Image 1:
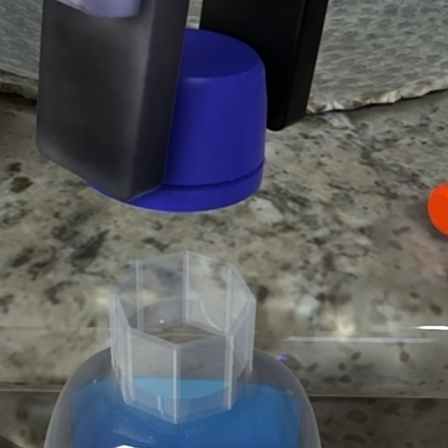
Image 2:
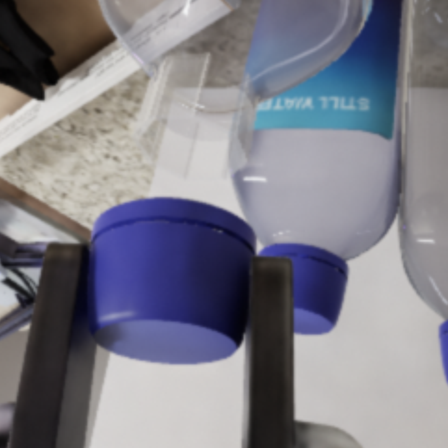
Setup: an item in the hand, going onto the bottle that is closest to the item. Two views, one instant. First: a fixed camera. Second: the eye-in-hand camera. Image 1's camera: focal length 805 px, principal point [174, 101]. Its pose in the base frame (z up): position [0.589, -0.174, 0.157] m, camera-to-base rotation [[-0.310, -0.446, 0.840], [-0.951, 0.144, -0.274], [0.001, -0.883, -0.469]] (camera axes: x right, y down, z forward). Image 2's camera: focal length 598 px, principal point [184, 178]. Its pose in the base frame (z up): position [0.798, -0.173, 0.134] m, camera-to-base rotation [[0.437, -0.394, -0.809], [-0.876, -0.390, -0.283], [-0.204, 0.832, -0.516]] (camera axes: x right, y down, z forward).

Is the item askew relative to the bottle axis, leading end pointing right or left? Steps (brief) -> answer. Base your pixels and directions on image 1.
Leading end at [169, 169]
10 mm back along its center line: [174, 115]
If it were straight, that would be at [169, 118]
The difference has a component of 5.6 px right
At about 6.09 px/mm, that's 5.6 / 6.09 = 0.9 mm
Its back end leans asin(0.9 / 10) = 5° that way, so its leading end points left
=> Left
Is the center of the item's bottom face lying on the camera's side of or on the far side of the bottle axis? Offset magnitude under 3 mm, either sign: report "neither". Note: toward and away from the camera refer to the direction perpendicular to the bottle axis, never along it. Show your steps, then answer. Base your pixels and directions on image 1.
Image 1: leading end at [169, 169], bottle at [182, 296]
Image 2: leading end at [174, 234], bottle at [189, 150]
Let g be the gap along the axis, d the offset away from image 1's camera, and s the offset to the right in image 1
s ≈ -2.3 mm
In image 1 it looks 20.8 mm out along the axis: 0.75 g + 0.66 d + 0.01 s = 20.8
In image 2 it looks 16.7 mm out along the axis: 0.83 g - 0.44 d + 0.34 s = 16.7
Solving: g = 23.6 mm, d = 4.8 mm
=> Far side
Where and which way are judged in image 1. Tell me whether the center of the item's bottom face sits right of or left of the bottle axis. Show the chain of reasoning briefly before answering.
Leading end at [169, 169], bottle at [182, 296]
Gap along the axis ≈ 23.6 mm
Pushed straight on, it lands at [169, 278]
Its miss has a component of 12.9 px left
Scale that way ≈ 5.54 px/mm
Offset = 12.9 / 5.54 = 2.3 mm
=> Left
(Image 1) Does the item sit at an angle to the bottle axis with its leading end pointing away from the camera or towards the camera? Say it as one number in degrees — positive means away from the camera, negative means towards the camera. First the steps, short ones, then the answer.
If it were straight, the item would be seen about 57° from end-on
It's seen about 63° from end-on
Its back end leans 63 - 57 = 6° away from the camera, so its leading end points towards the camera
=> -6
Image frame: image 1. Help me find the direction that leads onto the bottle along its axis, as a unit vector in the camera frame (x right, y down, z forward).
[0.00, 0.88, 0.47]
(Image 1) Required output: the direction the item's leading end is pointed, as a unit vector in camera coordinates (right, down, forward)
[-0.09, 0.92, 0.38]
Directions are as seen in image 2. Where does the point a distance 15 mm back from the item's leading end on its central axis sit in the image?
[168, 309]
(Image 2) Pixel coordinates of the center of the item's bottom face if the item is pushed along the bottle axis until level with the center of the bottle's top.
[197, 138]
